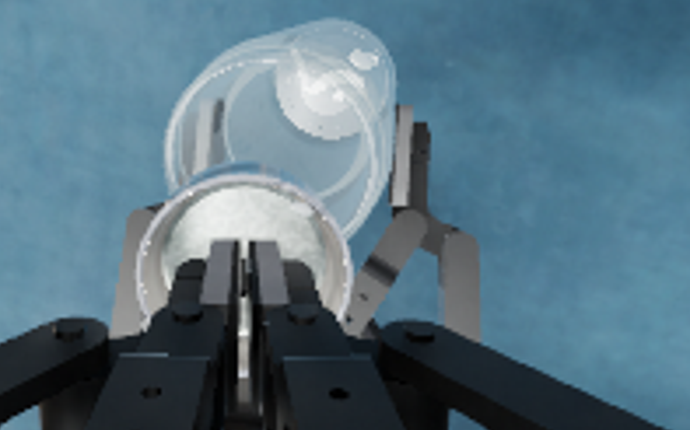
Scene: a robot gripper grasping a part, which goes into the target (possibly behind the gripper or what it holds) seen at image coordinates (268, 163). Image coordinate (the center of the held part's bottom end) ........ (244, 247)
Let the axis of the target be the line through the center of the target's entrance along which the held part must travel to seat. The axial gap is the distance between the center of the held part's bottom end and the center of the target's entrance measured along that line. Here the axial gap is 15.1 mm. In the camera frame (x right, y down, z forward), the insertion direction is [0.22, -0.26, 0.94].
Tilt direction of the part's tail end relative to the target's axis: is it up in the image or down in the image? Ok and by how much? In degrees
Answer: Up, 1.1°
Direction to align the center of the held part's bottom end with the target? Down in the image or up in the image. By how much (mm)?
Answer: Up, 19.5 mm
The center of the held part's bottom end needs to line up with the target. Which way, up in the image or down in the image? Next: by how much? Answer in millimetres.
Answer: Up, 19.5 mm
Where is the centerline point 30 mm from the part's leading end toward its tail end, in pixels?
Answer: (243, 294)
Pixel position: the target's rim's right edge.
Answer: (367, 168)
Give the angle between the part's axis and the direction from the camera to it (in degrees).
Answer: 20.1°
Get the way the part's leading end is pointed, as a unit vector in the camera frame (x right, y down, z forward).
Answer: [0.01, -0.25, 0.97]
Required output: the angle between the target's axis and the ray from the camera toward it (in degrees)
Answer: 17.5°
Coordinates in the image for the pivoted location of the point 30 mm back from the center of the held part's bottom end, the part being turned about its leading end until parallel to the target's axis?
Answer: (215, 295)
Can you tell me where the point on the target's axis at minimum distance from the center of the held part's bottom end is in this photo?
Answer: (257, 177)
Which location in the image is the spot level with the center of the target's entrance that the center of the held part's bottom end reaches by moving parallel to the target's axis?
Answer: (255, 228)
